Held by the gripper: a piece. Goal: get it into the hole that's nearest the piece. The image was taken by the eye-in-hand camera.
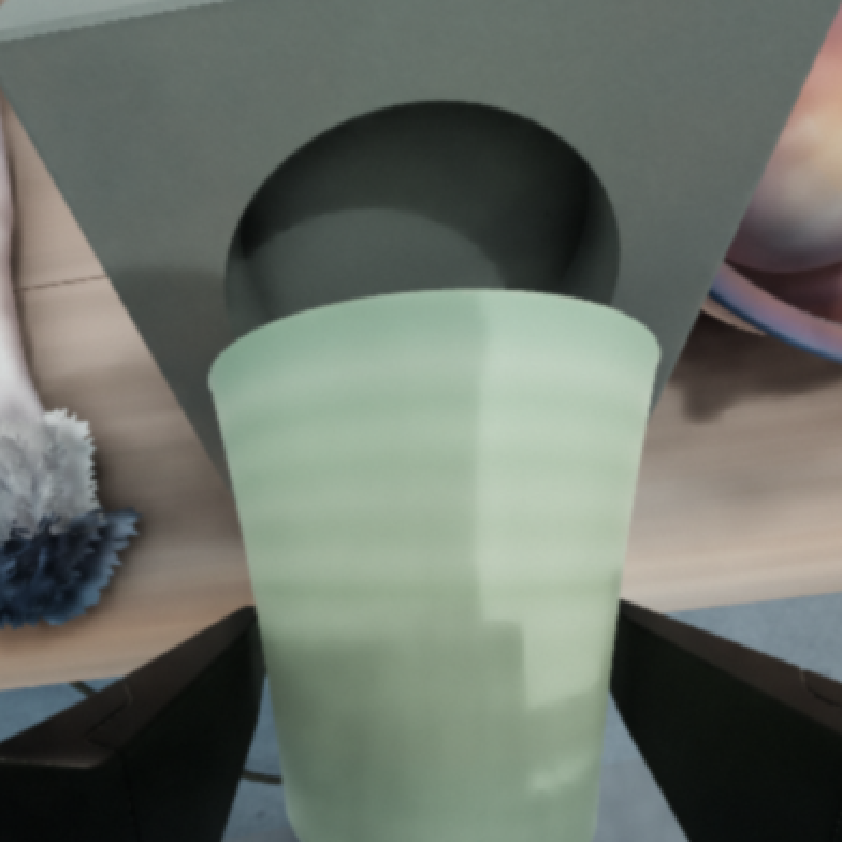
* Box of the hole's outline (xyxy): [225, 101, 619, 436]
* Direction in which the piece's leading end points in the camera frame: [-0.01, -0.99, 0.12]
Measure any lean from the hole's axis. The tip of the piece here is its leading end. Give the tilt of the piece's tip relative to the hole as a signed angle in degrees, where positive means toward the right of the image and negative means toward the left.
+3°
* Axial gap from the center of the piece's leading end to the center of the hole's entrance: 21.4 mm
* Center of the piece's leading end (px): (422, 386)
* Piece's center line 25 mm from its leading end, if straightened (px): (432, 495)
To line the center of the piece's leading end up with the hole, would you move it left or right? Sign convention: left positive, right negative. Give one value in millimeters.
0.0
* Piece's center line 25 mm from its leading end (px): (426, 516)
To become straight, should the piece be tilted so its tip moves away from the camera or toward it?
It should be tilted so its tip moves away from the camera.
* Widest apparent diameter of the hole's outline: 399 px
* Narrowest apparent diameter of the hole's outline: 329 px
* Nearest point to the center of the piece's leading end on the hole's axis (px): (422, 388)
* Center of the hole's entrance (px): (416, 316)
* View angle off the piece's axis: 73°
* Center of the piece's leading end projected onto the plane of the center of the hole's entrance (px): (415, 314)
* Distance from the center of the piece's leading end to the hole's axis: 0.5 mm
